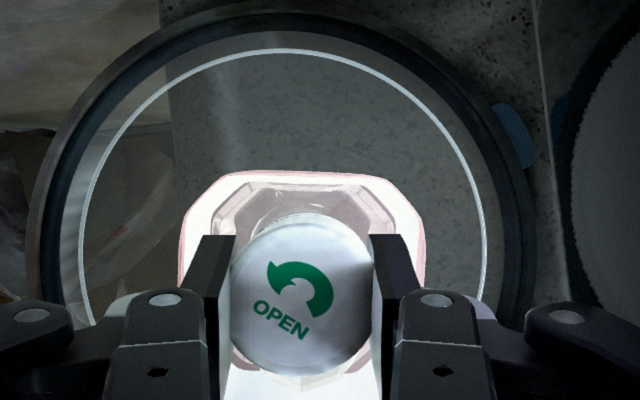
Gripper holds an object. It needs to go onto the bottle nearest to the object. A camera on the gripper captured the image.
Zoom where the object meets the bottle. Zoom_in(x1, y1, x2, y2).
zoom_in(50, 10, 440, 400)
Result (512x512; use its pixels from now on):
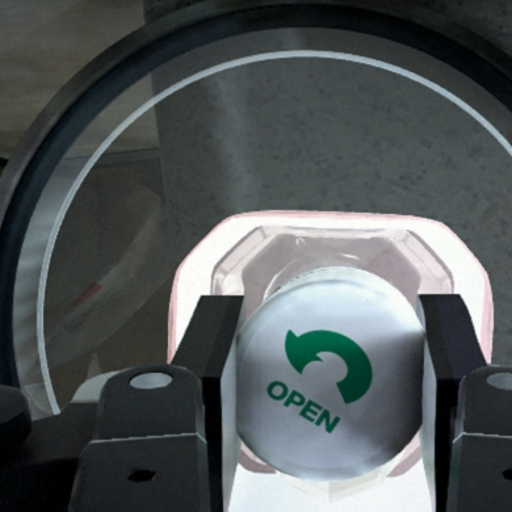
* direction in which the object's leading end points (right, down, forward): [-0.02, -0.03, 1.00]
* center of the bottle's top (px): (333, 430)
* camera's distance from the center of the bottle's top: 17.4 cm
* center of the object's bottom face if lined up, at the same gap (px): (333, 436)
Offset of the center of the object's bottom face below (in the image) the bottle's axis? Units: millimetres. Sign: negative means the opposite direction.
-12.7
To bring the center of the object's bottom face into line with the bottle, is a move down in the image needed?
yes
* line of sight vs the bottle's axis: 10°
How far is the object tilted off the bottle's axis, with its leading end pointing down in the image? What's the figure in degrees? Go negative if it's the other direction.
-2
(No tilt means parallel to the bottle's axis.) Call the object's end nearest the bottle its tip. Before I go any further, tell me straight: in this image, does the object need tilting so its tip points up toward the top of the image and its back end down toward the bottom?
No
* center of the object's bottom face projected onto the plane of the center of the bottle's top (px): (334, 357)
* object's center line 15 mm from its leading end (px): (334, 374)
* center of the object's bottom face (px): (334, 360)
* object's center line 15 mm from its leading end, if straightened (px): (335, 371)
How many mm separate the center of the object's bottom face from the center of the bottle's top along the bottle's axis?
Unclear from nearly end-on: probably 0 to 11 mm. A side view would help.
